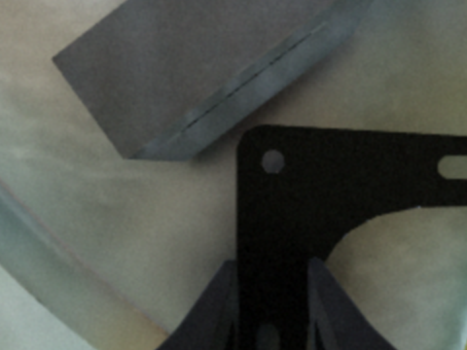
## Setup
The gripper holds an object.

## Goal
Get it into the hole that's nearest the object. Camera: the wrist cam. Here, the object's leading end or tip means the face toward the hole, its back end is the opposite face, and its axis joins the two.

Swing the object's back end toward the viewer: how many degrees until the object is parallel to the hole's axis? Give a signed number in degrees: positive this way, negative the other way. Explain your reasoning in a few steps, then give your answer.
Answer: If it were straight, the object would be seen about 84° from end-on
It's seen about 85° from end-on
Its back end leans 85 - 84 = 1° away from the viewer, so its leading end points toward the viewer
Answer: +1

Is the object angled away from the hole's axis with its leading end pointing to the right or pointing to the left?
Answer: left

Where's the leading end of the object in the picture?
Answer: [244, 131]

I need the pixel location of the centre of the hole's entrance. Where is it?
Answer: [246, 82]

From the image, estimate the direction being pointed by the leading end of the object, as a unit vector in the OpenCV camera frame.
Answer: [-0.68, -0.73, 0.05]

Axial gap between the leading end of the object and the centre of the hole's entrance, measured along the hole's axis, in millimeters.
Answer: 10.9 mm

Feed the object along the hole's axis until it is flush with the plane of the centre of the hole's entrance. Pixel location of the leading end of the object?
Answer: [221, 101]

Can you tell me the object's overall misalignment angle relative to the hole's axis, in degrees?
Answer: 7
